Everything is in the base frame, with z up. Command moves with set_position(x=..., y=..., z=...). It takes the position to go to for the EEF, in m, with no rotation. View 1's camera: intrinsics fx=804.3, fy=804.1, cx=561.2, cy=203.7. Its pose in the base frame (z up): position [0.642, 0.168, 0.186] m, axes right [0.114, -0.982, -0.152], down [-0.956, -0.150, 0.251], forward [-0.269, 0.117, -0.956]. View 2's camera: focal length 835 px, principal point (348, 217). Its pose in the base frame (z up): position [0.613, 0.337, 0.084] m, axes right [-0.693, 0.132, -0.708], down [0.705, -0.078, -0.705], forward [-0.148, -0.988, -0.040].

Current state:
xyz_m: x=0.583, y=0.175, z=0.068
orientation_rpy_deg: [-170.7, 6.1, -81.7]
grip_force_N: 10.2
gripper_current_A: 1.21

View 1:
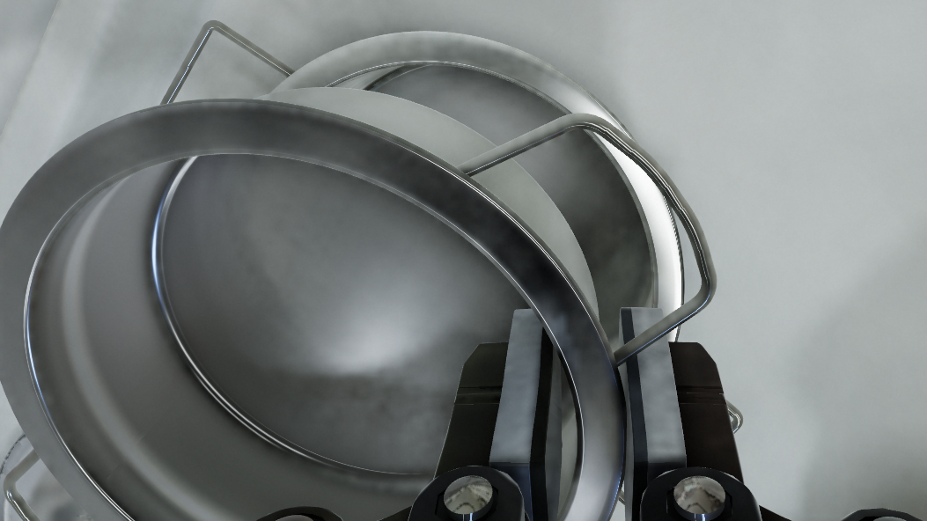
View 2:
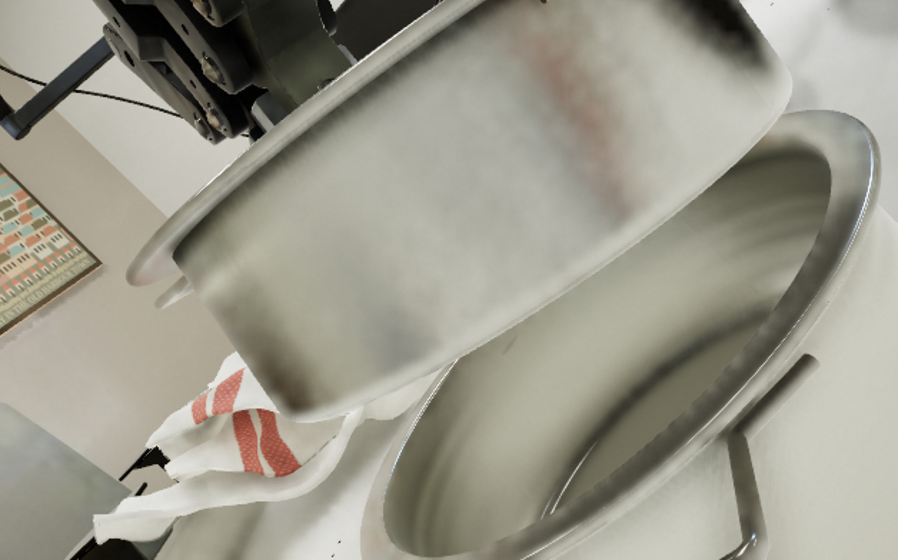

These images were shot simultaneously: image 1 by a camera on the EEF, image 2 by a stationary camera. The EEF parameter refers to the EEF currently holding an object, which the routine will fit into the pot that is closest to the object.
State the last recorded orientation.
[-170.7, 6.1, -81.7]
